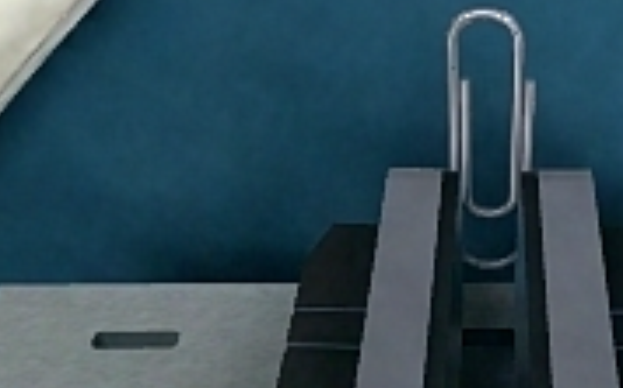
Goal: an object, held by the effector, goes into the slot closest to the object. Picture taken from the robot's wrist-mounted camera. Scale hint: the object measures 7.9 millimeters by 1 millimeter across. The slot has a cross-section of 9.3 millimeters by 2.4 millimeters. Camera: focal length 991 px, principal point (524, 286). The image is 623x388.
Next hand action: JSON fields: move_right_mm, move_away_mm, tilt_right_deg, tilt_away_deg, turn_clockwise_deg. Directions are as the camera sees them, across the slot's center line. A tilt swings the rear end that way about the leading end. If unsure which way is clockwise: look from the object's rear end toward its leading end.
{"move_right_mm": -1.7, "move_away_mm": -1.6, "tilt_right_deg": 0, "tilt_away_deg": -8, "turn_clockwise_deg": -1}

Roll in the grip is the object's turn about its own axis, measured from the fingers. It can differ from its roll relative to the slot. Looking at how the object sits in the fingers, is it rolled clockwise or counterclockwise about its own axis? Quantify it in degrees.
0.1° counterclockwise

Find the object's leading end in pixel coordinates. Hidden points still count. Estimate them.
(489, 267)

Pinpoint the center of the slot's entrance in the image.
(474, 336)

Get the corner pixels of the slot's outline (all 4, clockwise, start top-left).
(432, 328), (516, 328), (516, 345), (431, 345)

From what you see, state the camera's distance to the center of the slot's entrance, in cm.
10.9 cm

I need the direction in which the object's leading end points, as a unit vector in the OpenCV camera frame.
[-0.03, 0.77, 0.64]

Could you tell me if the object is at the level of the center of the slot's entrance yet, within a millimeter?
No

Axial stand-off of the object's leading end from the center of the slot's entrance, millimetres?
9 mm

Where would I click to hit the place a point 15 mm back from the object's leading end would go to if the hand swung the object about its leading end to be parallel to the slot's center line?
(489, 157)

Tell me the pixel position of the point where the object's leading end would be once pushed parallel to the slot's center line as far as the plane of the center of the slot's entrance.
(489, 325)

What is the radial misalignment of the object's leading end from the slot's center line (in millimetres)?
2
